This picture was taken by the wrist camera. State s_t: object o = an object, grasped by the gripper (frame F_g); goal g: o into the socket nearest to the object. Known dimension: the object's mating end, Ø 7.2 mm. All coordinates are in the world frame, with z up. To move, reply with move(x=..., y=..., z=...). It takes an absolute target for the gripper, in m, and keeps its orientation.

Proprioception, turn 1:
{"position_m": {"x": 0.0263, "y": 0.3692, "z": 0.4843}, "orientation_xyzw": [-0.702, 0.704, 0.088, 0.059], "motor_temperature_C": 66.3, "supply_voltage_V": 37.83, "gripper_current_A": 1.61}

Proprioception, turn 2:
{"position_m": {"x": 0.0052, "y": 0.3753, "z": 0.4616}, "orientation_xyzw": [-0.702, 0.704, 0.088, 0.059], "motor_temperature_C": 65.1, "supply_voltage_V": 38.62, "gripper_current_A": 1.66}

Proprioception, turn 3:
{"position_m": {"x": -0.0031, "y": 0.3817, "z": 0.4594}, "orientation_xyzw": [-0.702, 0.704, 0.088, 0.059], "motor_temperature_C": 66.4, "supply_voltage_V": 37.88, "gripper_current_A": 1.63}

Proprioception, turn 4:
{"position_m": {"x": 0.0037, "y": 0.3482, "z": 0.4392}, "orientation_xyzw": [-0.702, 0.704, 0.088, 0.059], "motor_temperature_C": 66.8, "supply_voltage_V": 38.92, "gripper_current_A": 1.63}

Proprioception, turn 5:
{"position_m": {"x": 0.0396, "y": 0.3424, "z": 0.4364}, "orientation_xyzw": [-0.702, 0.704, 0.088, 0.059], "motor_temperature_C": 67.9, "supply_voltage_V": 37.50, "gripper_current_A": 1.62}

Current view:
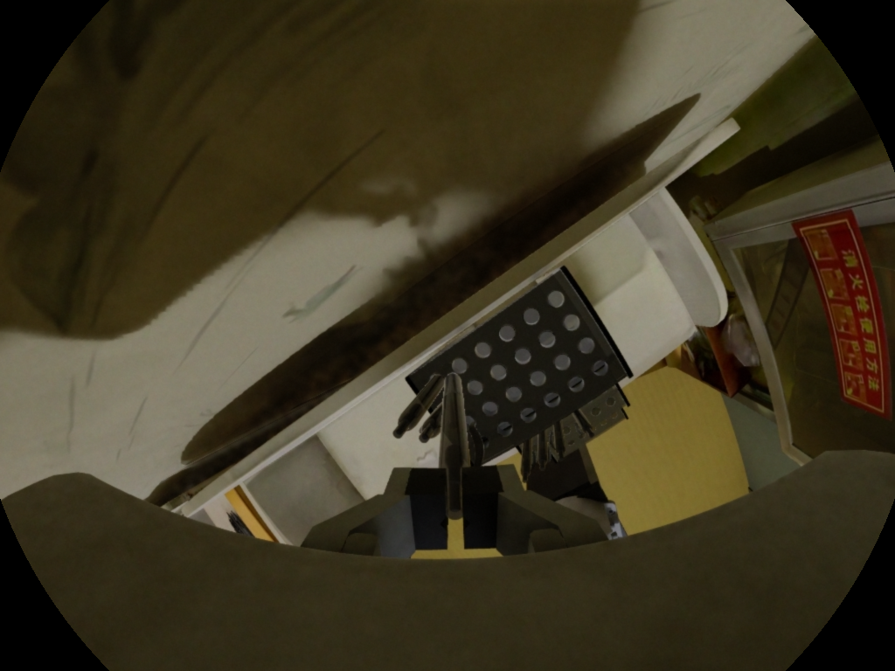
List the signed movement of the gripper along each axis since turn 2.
{"x": 0.0344, "y": -0.0329, "z": -0.0252}
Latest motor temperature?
67.9 C
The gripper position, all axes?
{"x": 0.0396, "y": 0.3424, "z": 0.4364}
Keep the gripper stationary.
move(x=0.0396, y=0.3424, z=0.4364)
